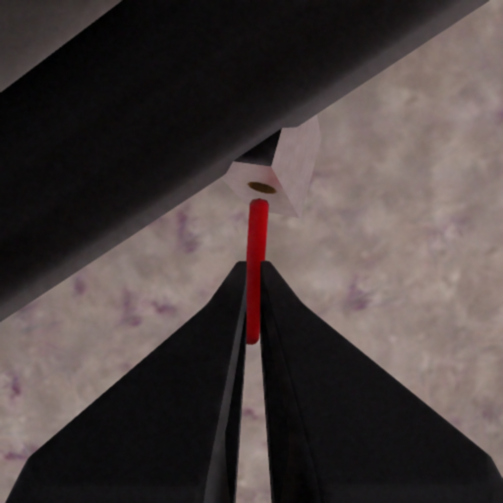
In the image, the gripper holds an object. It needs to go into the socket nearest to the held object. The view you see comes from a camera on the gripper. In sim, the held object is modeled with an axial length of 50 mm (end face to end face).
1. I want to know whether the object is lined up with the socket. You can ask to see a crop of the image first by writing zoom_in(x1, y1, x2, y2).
zoom_in(180, 130, 320, 270)
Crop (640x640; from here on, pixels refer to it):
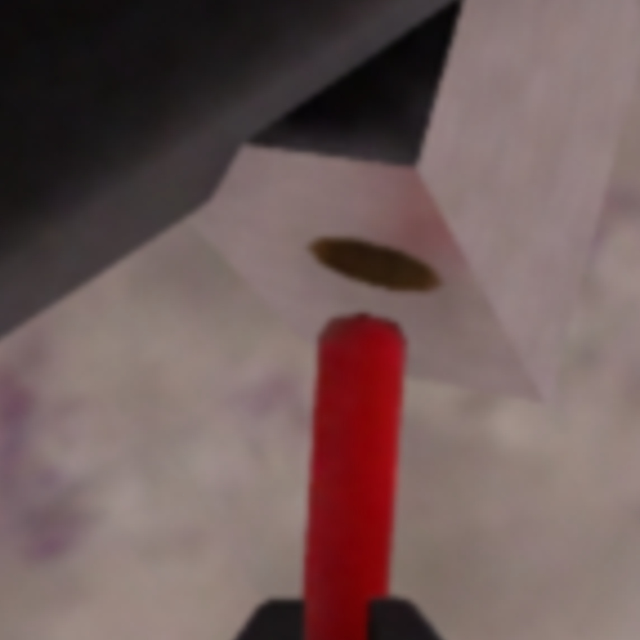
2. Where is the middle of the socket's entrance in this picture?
(375, 265)
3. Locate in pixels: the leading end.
(364, 313)
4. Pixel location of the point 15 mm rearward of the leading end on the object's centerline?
(350, 522)
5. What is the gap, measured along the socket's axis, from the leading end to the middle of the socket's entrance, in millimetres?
3
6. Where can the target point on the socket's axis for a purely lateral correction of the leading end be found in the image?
(364, 301)
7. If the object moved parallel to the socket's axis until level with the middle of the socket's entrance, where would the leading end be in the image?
(374, 278)
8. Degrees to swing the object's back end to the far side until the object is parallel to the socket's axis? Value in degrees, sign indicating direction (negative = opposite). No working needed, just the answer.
-15
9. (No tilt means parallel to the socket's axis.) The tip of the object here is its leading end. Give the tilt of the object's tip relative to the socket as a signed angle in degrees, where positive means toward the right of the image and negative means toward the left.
-12°
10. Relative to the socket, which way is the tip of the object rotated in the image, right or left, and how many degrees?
Left, 12 degrees
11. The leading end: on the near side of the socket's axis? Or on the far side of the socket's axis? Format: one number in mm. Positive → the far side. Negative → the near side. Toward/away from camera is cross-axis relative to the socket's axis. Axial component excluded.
3
